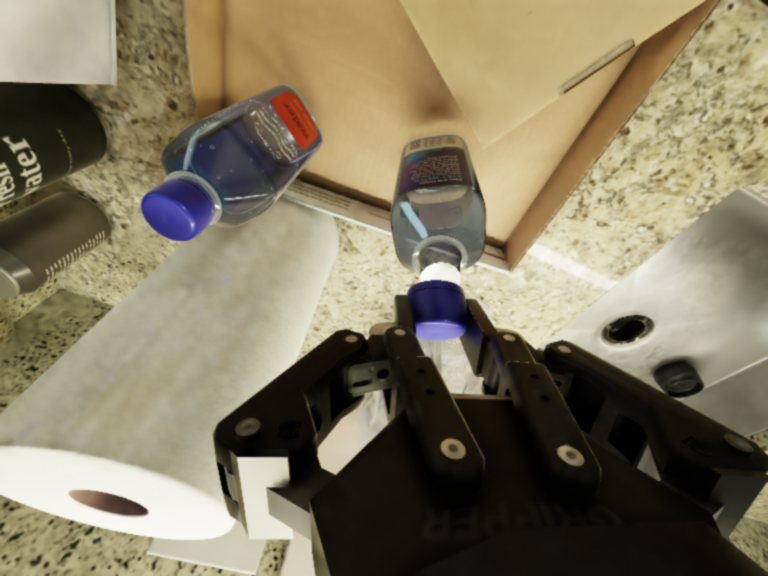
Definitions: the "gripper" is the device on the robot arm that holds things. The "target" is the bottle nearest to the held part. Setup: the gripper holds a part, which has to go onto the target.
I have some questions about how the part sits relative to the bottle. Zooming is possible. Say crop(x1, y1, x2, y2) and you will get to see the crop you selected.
crop(350, 240, 500, 390)
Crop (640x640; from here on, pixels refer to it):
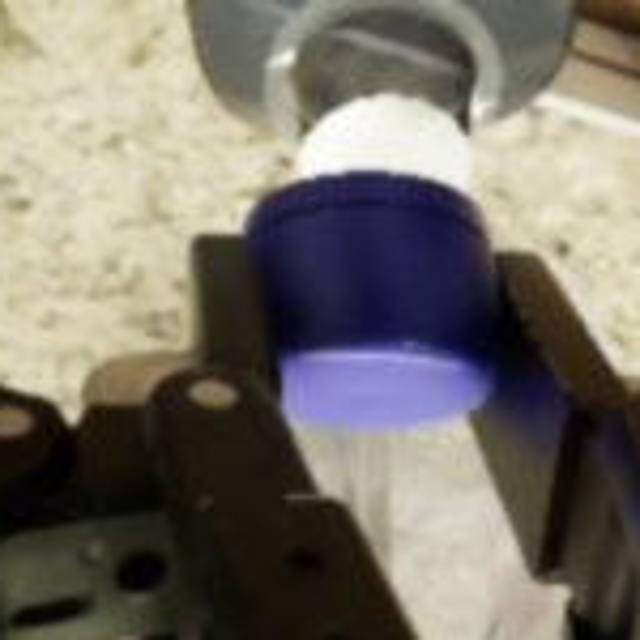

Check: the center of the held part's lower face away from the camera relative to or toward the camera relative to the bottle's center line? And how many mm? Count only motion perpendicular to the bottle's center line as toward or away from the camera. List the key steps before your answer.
Leading end at (363, 223), bottle at (384, 166)
Gap along the axis ≈ 16.0 mm
Pushed straight on, it lands at (361, 143)
Its miss has a component of 24.2 px toward the camera
Scale that way ≈ 6.04 px/mm
Offset = 24.2 / 6.04 = 4.0 mm
Answer: toward, 4.0 mm

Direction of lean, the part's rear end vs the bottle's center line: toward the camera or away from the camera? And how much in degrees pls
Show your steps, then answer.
If it were straight, the part would be seen about 41° from end-on
It's seen about 64° from end-on
Its rear end leans 64 - 41 = 23° away from the camera, so its leading end points toward the camera
Answer: away, 23°

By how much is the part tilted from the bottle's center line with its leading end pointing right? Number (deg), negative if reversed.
1
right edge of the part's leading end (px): (487, 221)
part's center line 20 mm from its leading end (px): (366, 380)
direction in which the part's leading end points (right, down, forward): [0.05, -0.89, 0.44]
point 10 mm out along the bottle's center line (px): (386, 216)
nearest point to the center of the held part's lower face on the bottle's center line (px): (388, 247)
